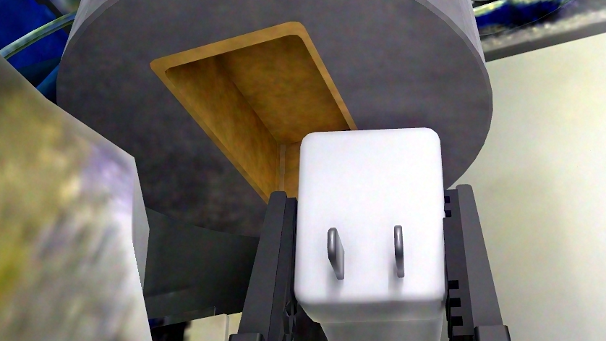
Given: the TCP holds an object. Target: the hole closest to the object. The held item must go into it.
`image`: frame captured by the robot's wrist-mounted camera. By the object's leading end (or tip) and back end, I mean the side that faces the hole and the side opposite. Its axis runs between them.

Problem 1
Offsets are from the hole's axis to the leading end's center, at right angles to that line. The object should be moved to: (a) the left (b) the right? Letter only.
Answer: a

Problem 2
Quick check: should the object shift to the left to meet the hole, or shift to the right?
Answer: It should shift to the left.

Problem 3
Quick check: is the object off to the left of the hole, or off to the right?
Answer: It's off to the right.

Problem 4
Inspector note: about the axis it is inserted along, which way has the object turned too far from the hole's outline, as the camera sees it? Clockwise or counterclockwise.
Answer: clockwise

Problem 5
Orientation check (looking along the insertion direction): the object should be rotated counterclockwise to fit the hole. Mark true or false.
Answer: True

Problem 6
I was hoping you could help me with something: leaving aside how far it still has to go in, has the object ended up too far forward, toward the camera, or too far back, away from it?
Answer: back

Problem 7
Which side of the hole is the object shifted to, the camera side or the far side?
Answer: The far side, 13.7 mm.

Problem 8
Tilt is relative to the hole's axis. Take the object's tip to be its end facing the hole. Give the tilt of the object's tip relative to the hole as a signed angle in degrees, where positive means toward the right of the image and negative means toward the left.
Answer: +2°

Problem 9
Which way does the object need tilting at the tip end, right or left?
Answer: Left

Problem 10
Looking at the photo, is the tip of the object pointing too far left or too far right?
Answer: It's pointing too far right.

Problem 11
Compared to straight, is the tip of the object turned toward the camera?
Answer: Yes

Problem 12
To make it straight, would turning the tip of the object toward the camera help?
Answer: No
